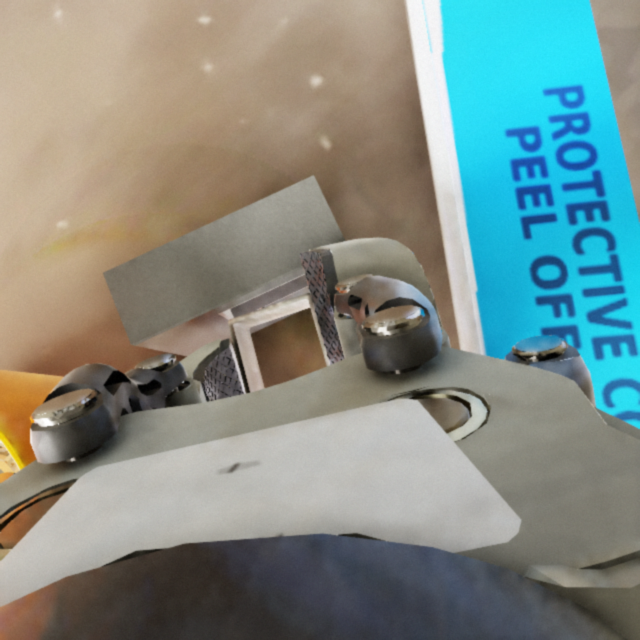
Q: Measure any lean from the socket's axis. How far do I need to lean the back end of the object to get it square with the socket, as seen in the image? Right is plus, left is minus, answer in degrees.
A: 8°
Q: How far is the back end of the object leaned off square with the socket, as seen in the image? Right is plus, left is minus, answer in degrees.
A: -8°
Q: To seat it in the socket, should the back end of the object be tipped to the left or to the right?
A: right
